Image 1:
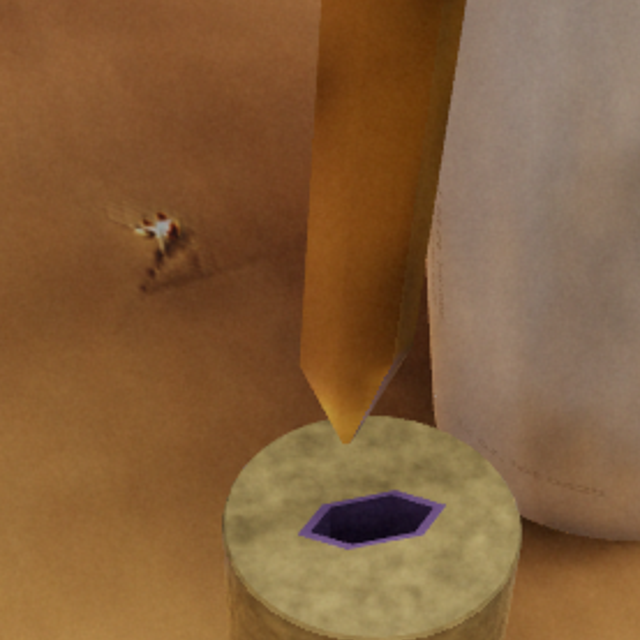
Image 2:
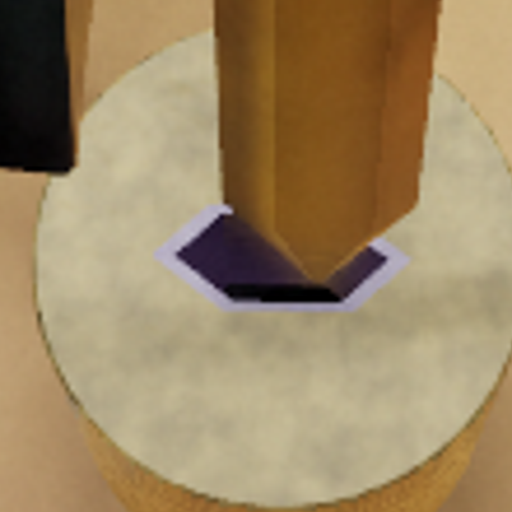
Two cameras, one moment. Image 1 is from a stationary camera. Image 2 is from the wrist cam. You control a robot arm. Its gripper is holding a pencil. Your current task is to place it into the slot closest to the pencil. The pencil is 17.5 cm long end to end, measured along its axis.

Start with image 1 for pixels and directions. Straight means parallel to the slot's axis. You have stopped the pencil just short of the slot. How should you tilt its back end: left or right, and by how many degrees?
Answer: Left, 2°
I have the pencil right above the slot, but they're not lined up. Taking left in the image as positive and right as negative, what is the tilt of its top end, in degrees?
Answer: -2°
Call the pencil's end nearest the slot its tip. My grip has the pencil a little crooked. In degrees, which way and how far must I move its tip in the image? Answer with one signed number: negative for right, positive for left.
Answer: -2°
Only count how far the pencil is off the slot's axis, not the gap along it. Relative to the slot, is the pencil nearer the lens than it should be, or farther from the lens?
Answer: Farther
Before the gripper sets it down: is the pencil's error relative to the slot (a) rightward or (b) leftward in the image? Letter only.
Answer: b
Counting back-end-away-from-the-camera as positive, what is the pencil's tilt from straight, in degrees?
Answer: -8 degrees
